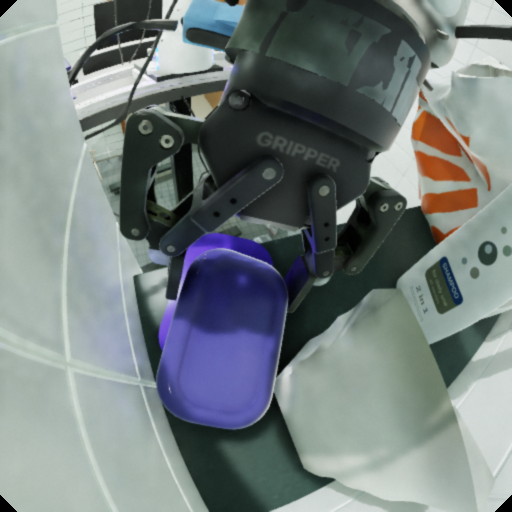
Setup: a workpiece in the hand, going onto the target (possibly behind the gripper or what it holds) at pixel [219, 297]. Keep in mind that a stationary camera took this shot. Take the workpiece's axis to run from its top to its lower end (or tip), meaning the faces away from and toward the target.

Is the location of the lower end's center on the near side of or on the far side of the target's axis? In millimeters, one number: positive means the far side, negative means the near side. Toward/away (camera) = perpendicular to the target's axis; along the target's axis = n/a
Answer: -32.6

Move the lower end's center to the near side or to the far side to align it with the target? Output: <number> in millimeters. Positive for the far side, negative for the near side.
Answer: 32.6

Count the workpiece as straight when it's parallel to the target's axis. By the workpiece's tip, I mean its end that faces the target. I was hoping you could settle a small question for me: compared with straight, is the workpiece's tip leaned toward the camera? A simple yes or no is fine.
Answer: No

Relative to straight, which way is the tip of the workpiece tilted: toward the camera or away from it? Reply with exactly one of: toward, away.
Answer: away

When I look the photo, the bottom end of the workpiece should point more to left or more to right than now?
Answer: right

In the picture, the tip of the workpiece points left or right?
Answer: left

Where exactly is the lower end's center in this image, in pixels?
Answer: x=227, y=336

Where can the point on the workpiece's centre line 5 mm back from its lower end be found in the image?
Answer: x=230, y=335

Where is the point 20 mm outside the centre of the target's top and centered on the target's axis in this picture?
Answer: x=219, y=285

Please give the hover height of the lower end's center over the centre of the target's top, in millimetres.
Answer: 17.4

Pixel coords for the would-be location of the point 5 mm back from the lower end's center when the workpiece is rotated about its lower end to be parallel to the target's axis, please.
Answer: x=228, y=334

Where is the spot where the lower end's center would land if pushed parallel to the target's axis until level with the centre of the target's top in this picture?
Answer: x=227, y=342
